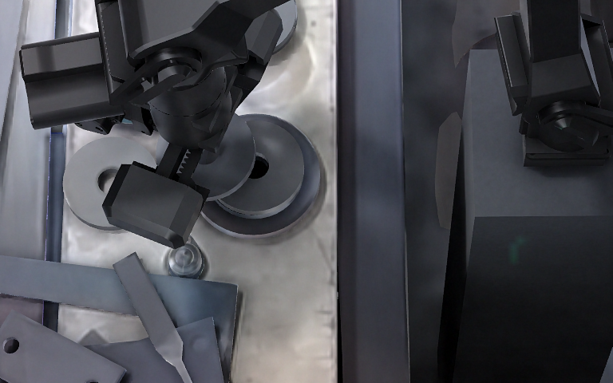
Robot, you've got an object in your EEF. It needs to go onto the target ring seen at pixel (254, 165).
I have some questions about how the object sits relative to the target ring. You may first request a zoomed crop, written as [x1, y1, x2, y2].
[20, 10, 350, 340]
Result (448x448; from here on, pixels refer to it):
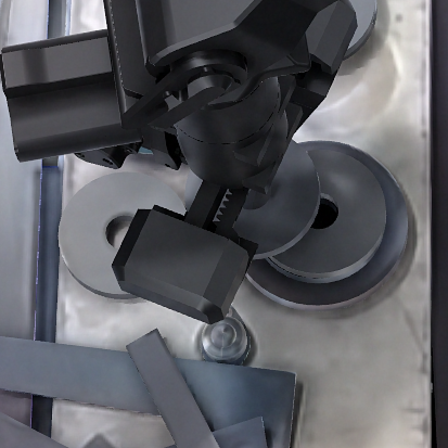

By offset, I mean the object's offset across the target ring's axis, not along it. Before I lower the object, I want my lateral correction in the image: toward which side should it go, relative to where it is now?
The right.

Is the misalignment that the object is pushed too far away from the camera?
Yes

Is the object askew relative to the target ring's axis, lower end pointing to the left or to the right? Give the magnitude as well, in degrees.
right, 5°

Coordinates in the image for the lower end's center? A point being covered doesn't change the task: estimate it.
[253, 196]

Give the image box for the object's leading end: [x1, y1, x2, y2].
[187, 134, 320, 259]

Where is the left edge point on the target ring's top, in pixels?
[252, 220]

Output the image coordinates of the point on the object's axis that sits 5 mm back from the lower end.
[252, 193]

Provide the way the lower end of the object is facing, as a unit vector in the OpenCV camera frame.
[0.11, 0.35, 0.93]

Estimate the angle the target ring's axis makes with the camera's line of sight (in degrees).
22°

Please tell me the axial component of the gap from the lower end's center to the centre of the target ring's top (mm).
18 mm

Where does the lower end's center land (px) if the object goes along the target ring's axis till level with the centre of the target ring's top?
[255, 209]
